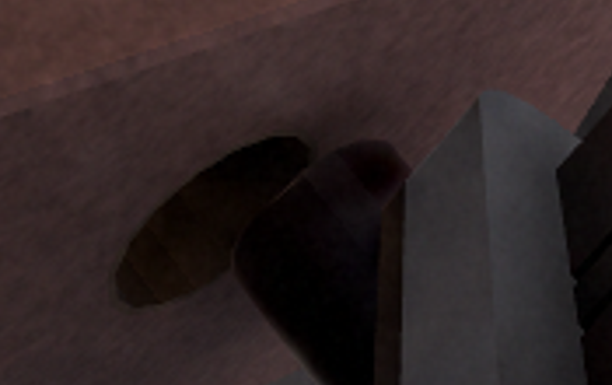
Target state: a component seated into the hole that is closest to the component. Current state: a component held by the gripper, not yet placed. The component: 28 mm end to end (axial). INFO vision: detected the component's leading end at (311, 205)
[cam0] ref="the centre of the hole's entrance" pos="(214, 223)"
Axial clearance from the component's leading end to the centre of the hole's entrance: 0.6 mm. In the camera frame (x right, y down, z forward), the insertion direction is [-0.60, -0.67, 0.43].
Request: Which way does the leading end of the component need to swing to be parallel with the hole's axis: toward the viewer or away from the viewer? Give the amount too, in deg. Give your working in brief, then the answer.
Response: If it were straight, the component would be seen about 69° from end-on
It's seen about 70° from end-on
Its back end leans 70 - 69 = 1° away from the viewer, so its leading end points toward the viewer
So: 1 deg away
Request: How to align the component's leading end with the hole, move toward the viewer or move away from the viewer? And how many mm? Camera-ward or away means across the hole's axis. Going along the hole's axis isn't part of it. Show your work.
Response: Leading end at (311, 205), hole at (214, 223)
Gap along the axis ≈ 0.6 mm
Pushed straight in, it lands at (304, 197)
Its miss has a component of 35.8 px away from the viewer
Scale that way ≈ 7.7 px/mm
Offset = 35.8 / 7.7 = 4.6 mm
So: 4.6 mm toward
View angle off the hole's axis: 68 deg
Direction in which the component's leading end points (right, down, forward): [-0.59, -0.69, 0.42]
